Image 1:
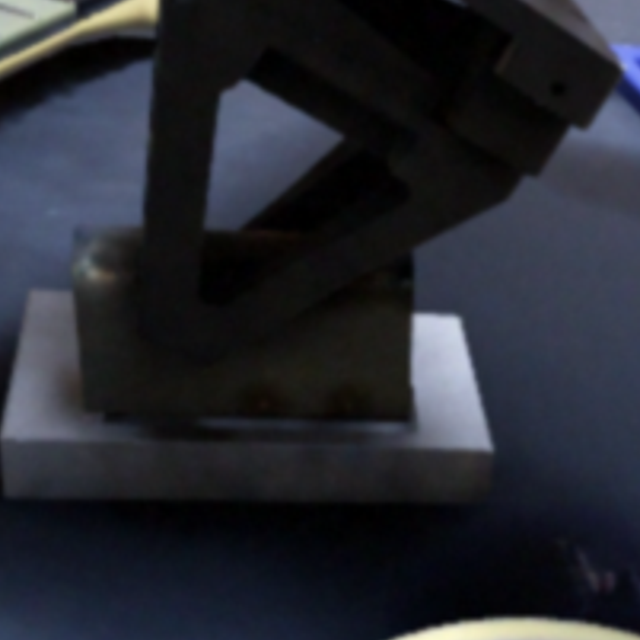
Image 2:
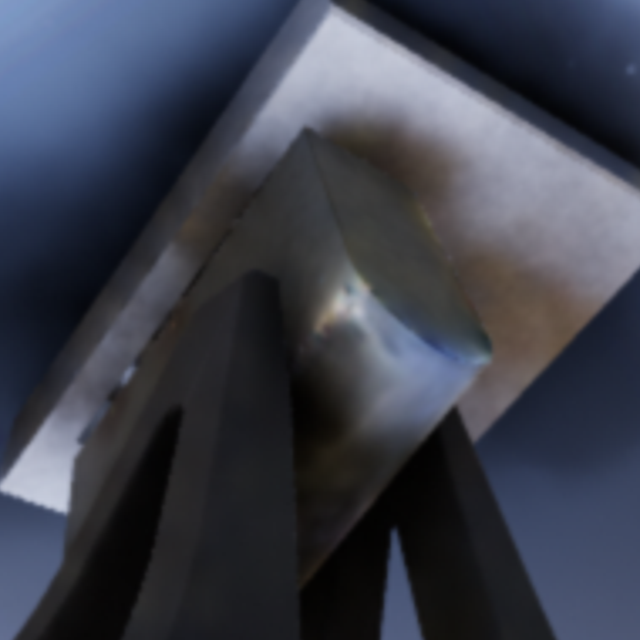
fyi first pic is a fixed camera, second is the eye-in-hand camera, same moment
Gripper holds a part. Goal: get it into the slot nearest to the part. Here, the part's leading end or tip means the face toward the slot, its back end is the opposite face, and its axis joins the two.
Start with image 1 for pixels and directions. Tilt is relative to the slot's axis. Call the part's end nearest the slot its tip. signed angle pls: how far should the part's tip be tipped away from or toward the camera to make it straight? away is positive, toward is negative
+4°
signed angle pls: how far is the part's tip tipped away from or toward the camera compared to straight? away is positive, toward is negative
-4°
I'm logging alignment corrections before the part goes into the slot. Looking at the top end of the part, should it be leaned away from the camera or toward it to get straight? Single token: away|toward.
toward
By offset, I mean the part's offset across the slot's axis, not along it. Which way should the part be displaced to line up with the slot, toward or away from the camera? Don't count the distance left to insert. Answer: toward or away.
away
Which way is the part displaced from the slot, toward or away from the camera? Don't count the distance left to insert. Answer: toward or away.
toward
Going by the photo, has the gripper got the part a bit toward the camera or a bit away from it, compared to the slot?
A bit toward the camera, 1.7 mm.
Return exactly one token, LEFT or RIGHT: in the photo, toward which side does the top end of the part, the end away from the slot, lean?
LEFT
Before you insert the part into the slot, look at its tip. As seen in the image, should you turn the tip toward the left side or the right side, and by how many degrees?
The left side, 2 degrees
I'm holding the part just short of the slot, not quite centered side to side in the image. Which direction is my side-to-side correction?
Rightward.
